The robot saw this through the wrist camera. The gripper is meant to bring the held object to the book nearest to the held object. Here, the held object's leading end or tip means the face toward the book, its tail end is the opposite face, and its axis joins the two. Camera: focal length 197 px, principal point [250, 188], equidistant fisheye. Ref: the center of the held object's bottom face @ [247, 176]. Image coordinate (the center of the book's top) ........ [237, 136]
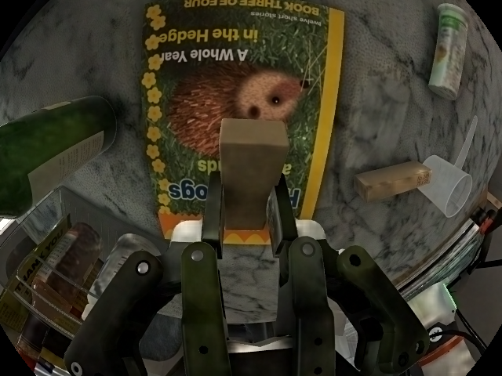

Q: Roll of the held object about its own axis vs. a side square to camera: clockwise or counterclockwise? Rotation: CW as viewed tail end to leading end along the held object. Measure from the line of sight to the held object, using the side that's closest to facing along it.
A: clockwise

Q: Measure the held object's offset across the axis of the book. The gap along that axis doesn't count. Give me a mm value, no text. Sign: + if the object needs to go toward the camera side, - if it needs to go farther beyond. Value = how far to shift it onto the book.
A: 13.7

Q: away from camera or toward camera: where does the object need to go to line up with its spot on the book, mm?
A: toward camera, 13.7 mm

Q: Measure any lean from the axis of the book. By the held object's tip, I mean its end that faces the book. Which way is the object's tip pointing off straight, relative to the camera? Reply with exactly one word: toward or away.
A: toward

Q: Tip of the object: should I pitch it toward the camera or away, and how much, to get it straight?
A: Away, 25°
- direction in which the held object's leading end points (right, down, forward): [-0.04, -0.81, 0.58]
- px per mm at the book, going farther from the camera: 1.5
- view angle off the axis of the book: 15 degrees
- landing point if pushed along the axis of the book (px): [247, 156]
